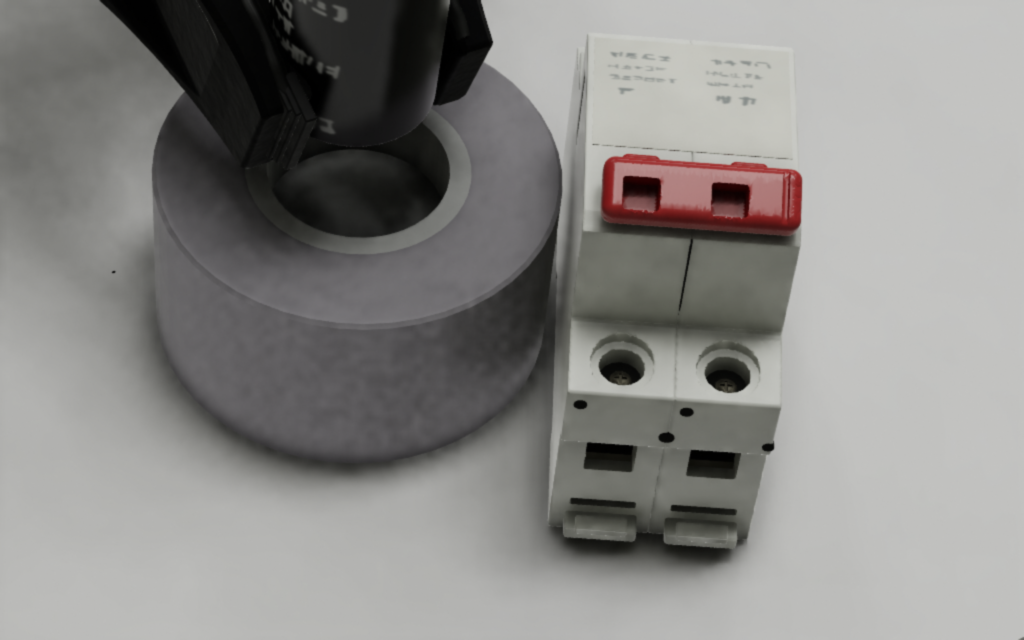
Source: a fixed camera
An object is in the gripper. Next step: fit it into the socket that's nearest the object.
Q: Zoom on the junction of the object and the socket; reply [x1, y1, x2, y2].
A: [160, 0, 570, 410]
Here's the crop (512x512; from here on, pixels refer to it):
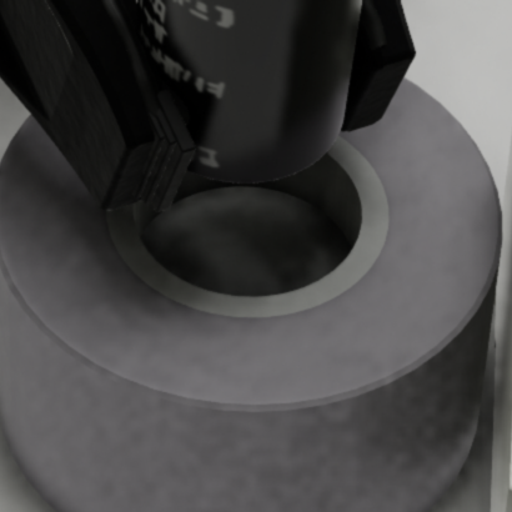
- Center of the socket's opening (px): (247, 210)
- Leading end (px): (236, 108)
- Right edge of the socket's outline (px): (362, 216)
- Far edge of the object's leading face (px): (240, 30)
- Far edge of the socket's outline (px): (251, 127)
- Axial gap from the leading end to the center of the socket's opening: 18.2 mm
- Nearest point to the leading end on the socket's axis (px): (252, 115)
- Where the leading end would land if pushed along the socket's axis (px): (232, 203)

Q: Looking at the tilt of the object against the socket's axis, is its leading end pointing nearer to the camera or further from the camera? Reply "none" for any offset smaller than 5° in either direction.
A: none

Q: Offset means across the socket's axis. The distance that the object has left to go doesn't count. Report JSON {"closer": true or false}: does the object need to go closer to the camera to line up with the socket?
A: {"closer": true}

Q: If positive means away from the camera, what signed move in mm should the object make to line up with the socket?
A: -1.1 mm

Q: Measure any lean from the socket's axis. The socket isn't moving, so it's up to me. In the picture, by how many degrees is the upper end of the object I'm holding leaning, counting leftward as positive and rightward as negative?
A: -3°

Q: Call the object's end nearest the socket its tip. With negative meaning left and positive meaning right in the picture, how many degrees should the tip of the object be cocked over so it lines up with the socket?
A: 3°

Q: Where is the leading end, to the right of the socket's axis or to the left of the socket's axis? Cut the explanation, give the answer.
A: Left
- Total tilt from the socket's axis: 3°
